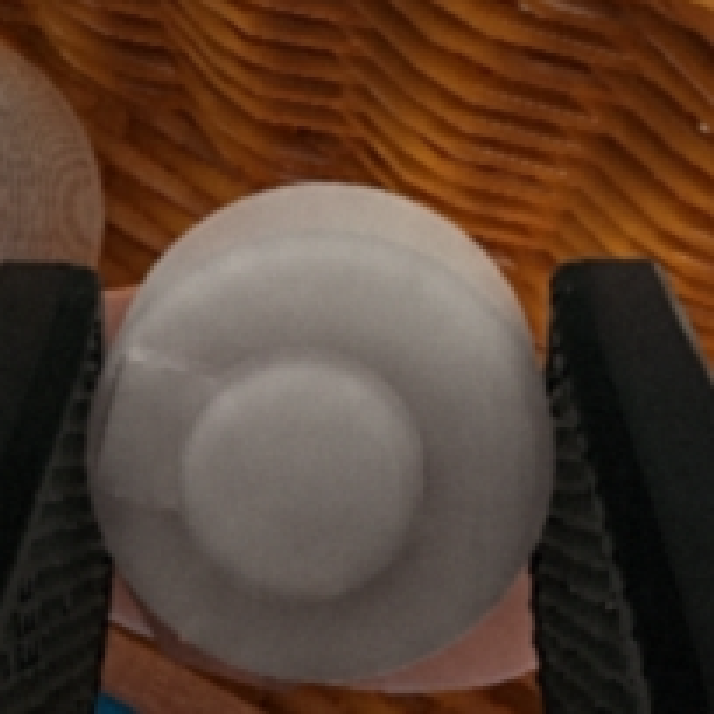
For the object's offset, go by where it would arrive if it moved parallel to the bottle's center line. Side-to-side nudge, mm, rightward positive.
-3.9 mm
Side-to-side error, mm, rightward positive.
3.9 mm
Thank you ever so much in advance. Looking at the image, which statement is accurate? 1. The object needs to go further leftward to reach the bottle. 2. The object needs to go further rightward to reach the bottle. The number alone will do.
1
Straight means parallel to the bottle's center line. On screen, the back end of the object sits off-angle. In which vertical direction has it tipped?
Down
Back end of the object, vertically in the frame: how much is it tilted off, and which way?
14.5°, down
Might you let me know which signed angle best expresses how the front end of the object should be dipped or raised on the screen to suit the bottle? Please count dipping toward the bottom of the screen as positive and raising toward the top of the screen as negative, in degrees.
+14.5°
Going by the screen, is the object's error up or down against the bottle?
The error is up on the screen.
